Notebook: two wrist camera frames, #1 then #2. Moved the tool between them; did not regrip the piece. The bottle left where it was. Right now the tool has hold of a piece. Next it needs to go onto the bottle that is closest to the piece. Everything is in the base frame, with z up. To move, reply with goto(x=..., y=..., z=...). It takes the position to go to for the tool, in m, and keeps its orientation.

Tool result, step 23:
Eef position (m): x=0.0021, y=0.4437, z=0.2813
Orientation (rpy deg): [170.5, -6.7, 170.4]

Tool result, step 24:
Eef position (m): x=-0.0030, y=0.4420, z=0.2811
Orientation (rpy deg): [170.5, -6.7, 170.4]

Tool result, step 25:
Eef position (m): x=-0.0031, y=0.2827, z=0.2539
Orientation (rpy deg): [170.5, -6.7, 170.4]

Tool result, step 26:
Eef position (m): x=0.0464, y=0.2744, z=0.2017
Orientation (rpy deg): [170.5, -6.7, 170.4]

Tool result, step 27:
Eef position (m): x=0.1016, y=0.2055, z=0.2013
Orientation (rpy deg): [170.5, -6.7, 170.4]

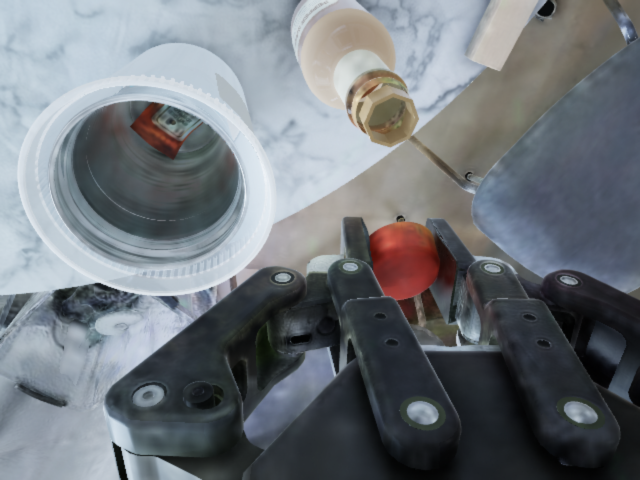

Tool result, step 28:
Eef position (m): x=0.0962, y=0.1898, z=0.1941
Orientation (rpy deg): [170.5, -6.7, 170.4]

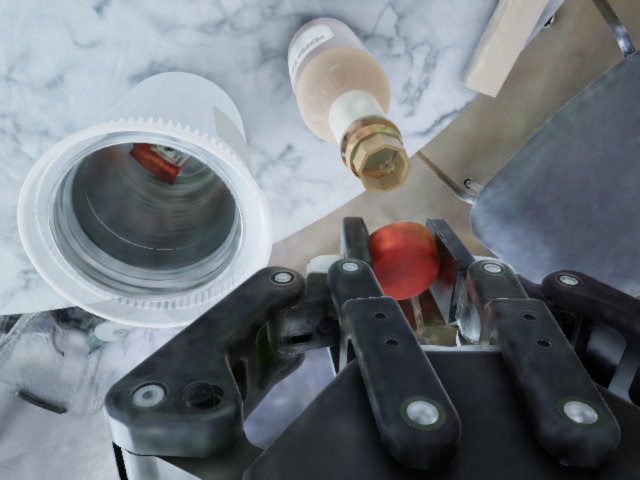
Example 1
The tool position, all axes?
x=0.0962, y=0.1898, z=0.1941
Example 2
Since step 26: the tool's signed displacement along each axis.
x=0.0498, y=-0.0846, z=-0.0076
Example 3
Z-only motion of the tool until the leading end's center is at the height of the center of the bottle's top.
goto(x=0.0962, y=0.1898, z=0.1629)
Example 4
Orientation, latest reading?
[170.5, -6.7, 170.4]
